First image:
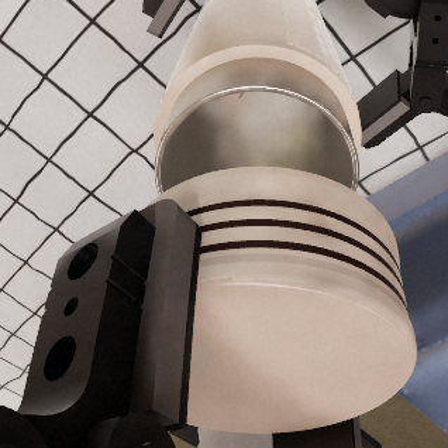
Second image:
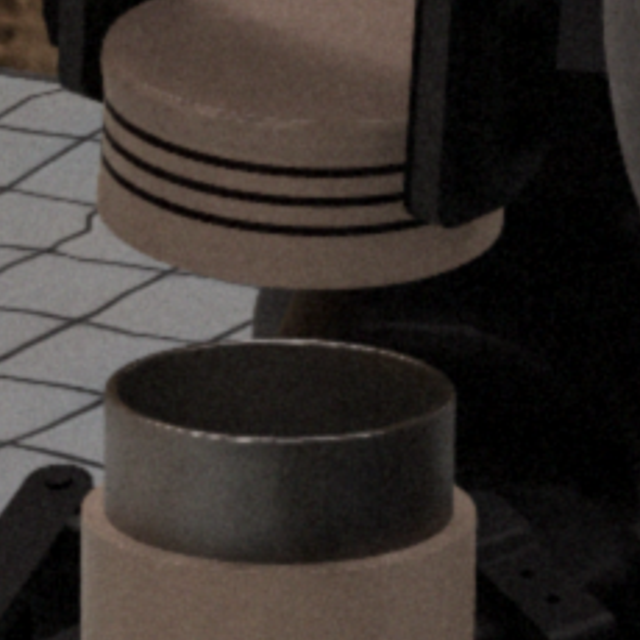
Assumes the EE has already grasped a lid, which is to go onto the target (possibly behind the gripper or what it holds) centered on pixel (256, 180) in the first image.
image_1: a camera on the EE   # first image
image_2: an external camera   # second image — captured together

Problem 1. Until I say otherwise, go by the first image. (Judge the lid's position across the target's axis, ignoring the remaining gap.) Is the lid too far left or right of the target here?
right

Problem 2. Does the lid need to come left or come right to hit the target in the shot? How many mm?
Left, 1.0 mm

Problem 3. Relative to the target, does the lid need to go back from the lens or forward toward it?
Forward toward the lens, 5.6 mm.

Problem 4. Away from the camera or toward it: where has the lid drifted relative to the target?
Away from it

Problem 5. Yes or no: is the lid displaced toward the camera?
No

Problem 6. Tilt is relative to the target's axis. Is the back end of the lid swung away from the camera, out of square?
Yes

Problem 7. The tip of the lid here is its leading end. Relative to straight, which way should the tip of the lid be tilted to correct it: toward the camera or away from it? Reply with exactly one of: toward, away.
away
